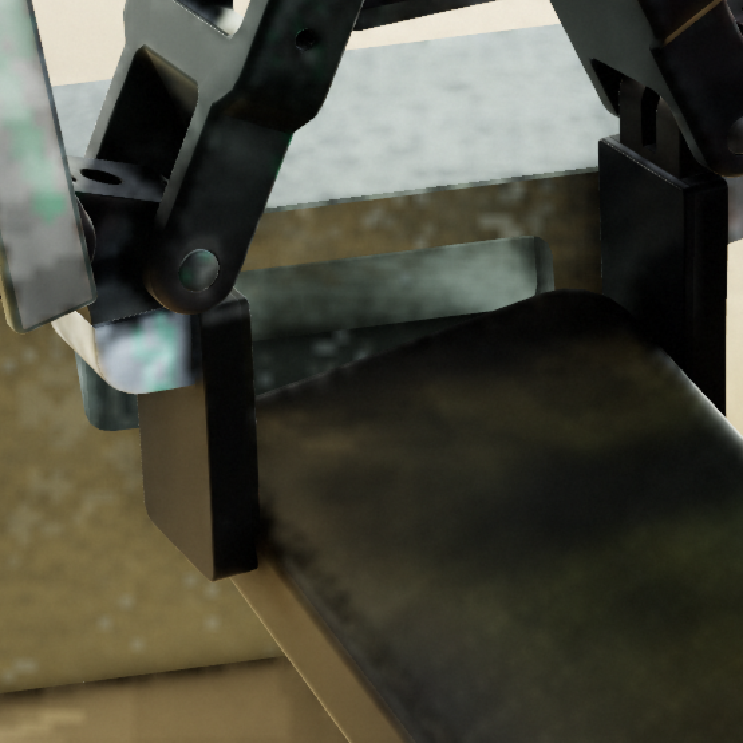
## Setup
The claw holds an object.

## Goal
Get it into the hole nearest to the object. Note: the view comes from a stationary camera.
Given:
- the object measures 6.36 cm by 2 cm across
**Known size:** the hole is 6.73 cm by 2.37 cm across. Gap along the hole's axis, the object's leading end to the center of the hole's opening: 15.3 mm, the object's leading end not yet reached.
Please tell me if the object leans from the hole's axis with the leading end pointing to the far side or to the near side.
Near side
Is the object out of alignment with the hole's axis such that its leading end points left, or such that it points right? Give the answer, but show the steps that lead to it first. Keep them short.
Leading end at [393, 394]
50 mm back along its center line: [581, 623]
If it were straight, that would be at [446, 629]
The difference has a component of 134.6 px right
At about 8.24 px/mm, that's 134.6 / 8.24 = 16.3 mm
Its tail end leans asin(16.3 / 50) = 19° that way, so its leading end points left
=> Left
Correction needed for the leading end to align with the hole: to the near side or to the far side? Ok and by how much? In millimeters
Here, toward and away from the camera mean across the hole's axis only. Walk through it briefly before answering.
Leading end at [393, 394], hole at [317, 334]
Gap along the axis ≈ 15.3 mm
Pushed straight in, it lands at [378, 331]
Its miss has a component of 10.0 px to the far side
Scale that way ≈ 5.97 px/mm
Offset = 10.0 / 5.97 = 1.7 mm
=> Near side, 1.7 mm
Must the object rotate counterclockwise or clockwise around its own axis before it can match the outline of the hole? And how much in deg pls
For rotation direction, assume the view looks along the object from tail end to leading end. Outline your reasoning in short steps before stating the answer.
Across its leading end, its midline runs from [209, 459] to [568, 331]
Matched to the hole, that would run from [209, 460] to [568, 330]
So it's rolled about 1° clockwise
=> Counterclockwise, 1°
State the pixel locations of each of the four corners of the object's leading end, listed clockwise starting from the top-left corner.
[204, 402], [569, 275], [568, 383], [214, 511]
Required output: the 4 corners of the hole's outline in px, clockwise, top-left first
[65, 293], [553, 232], [559, 373], [86, 434]
